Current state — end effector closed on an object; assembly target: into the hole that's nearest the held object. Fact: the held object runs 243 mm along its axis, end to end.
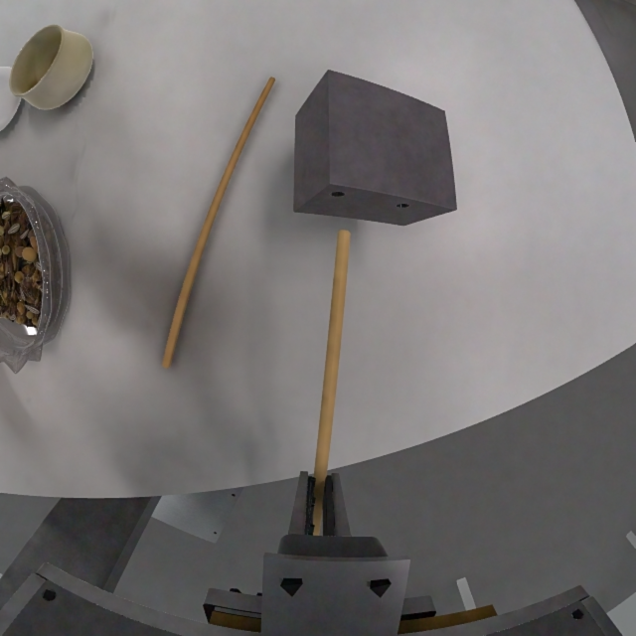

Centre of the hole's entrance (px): (337, 194)
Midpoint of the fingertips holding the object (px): (318, 488)
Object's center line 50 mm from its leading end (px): (332, 356)
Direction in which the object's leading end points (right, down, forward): [0.08, -0.97, -0.24]
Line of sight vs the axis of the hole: 71°
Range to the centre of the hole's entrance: 13.4 cm
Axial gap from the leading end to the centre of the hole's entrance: 16.8 mm
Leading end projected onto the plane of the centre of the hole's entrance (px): (343, 188)
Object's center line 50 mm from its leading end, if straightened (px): (344, 363)
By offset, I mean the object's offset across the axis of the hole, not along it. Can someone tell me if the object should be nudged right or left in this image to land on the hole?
It should be nudged left.
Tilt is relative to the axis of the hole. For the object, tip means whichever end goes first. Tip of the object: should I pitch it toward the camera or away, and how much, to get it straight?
Away, 11°
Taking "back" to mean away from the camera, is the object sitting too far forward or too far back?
too far forward
